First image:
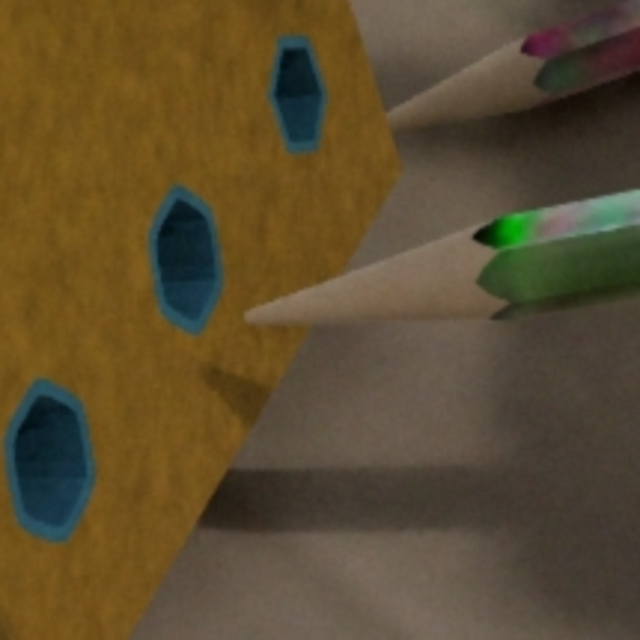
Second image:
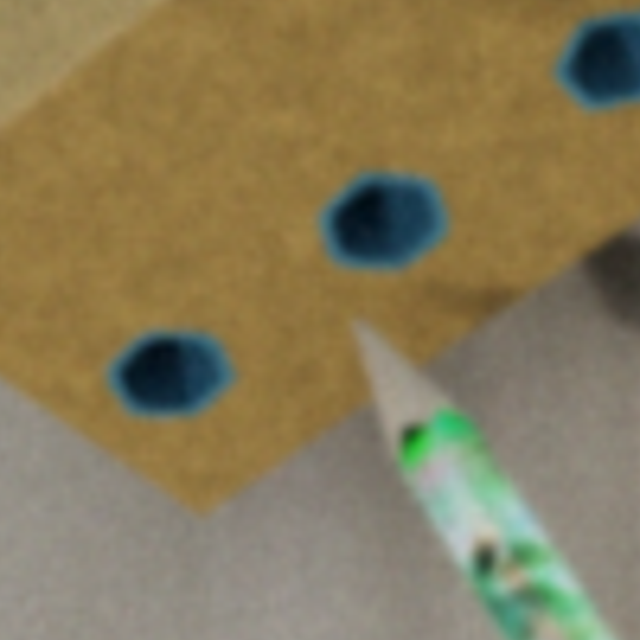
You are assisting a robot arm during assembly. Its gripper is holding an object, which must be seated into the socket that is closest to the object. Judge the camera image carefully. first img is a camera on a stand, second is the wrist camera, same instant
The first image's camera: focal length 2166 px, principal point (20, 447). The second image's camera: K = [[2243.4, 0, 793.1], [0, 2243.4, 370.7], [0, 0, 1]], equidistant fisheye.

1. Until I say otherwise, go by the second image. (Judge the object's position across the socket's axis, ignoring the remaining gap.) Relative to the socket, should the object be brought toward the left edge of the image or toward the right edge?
It should be brought toward the right edge.
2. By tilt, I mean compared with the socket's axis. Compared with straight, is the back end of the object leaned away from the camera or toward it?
Toward the camera
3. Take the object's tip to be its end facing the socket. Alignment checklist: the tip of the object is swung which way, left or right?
left
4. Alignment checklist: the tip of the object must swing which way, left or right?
right
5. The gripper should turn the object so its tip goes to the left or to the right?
So the tip goes to the right.
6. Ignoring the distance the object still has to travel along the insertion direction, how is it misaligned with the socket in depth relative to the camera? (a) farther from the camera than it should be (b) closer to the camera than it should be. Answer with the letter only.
a
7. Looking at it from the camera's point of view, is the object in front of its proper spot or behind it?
behind
